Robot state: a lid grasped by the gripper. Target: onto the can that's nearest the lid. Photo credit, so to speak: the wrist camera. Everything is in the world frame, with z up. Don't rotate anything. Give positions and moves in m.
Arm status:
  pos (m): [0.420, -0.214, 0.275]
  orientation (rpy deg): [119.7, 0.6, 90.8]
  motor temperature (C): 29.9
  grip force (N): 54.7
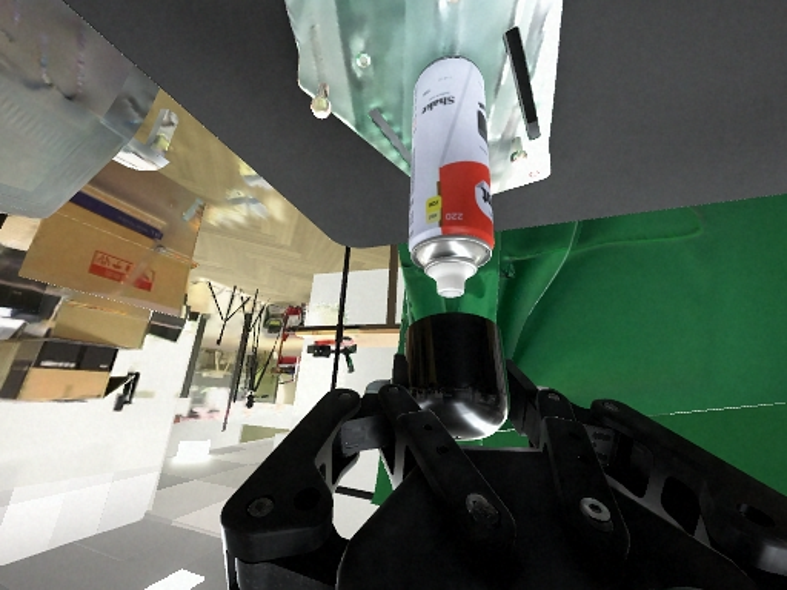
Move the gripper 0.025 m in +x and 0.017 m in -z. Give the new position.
[0.445, -0.214, 0.258]
